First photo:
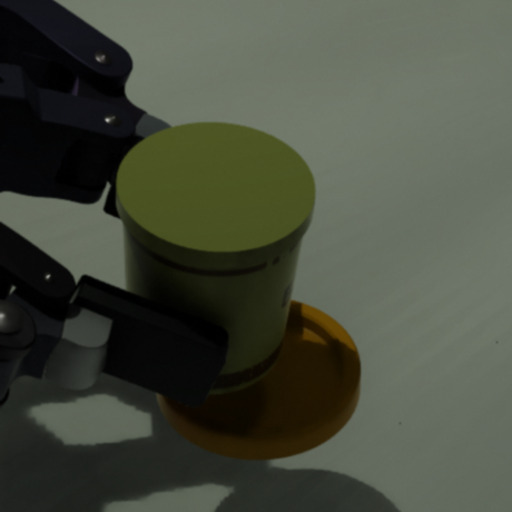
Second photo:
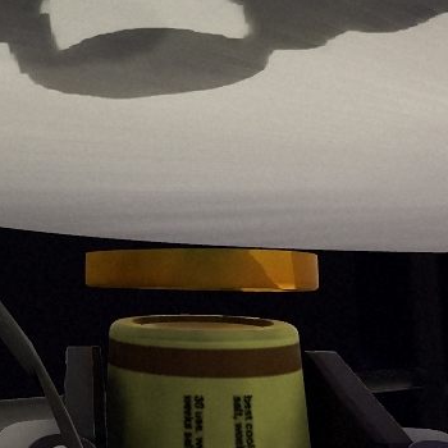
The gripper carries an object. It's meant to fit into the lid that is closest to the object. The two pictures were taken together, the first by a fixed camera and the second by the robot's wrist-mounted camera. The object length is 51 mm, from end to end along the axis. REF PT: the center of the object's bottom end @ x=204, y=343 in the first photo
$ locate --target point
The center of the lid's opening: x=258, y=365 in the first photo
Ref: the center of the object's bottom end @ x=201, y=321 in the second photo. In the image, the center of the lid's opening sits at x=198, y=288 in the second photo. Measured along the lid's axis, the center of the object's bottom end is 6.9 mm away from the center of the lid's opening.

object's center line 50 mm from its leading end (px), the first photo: x=214, y=187
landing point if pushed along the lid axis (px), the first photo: x=205, y=363

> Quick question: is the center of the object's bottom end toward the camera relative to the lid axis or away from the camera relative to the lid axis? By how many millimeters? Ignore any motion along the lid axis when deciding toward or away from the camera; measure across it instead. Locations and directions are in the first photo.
away, 0.9 mm
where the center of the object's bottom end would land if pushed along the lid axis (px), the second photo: x=200, y=287

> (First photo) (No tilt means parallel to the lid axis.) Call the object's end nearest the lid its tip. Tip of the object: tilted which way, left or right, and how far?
4° to the left

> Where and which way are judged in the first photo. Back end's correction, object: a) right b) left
b
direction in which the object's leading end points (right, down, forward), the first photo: [-0.10, 0.73, 0.68]
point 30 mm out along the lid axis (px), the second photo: x=200, y=430

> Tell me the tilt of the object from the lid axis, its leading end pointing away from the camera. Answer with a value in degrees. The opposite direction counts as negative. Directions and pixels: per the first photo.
-1
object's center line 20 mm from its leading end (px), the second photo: x=204, y=422
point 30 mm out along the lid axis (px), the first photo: x=256, y=275
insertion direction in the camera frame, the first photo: [-0.03, 0.72, 0.69]

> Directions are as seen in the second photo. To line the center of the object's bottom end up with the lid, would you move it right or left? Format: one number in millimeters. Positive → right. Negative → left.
-0.4

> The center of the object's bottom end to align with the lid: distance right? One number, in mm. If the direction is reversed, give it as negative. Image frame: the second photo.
-0.4
